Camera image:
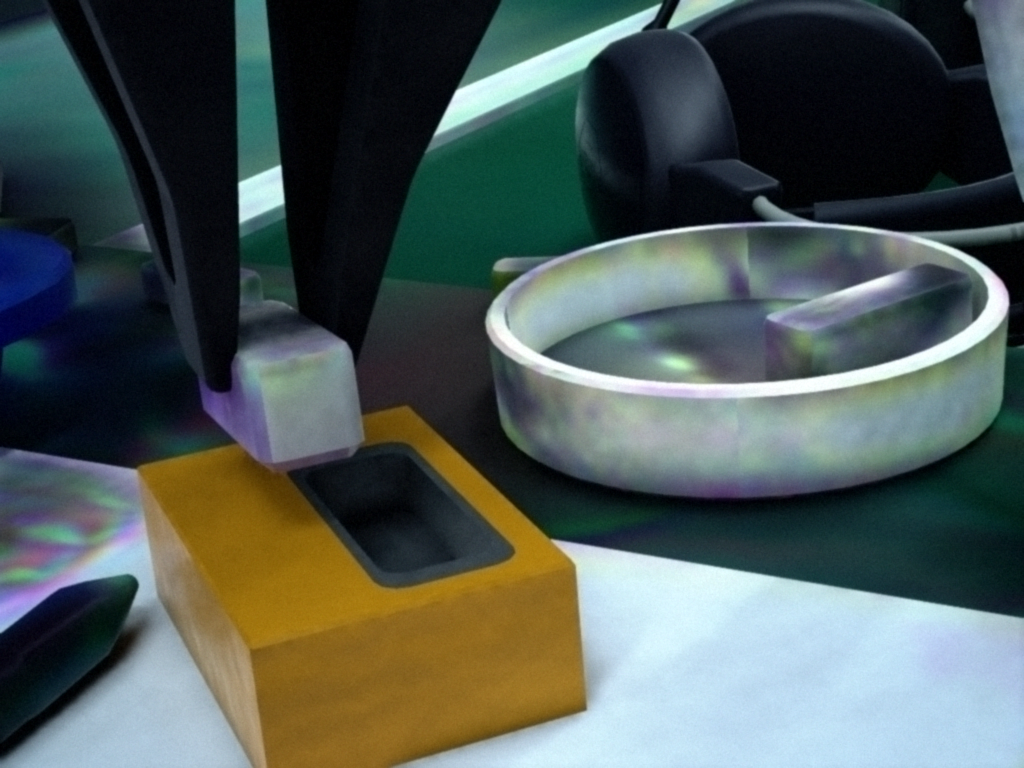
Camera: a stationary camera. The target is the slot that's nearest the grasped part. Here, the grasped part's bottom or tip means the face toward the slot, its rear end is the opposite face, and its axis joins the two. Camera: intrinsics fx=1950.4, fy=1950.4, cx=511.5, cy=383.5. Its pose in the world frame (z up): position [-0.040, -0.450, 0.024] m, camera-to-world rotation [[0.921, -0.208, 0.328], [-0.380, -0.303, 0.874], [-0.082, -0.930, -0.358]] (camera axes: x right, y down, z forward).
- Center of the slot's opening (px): (394, 508)
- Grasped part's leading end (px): (282, 435)
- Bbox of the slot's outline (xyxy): [299, 449, 500, 577]
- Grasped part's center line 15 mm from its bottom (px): (266, 333)
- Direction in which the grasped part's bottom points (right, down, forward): [0.12, 0.96, 0.26]
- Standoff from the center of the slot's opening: 8.3 mm
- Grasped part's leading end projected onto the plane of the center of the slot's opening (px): (289, 489)
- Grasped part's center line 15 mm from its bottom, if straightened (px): (269, 336)
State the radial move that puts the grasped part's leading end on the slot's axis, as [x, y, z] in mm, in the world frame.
[10.8, -14.6, 0.0]
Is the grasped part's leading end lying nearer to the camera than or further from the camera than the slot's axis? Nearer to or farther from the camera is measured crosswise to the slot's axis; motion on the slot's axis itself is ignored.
Further
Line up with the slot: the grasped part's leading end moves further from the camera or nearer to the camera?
Nearer
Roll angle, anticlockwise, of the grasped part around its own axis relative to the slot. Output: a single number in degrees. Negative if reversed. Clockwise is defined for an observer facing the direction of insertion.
0
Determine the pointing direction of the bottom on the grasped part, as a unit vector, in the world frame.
[0.00, -0.11, -0.99]
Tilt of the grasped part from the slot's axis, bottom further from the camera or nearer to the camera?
Nearer
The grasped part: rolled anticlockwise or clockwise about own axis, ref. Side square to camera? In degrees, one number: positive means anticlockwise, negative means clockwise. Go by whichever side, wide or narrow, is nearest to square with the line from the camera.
13
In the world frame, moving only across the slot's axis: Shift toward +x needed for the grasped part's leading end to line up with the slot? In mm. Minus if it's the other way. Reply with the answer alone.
10.8
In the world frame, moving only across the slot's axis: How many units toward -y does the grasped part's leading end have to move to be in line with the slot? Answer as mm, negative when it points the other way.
14.6
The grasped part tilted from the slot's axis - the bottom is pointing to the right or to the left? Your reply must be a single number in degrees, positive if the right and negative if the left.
1
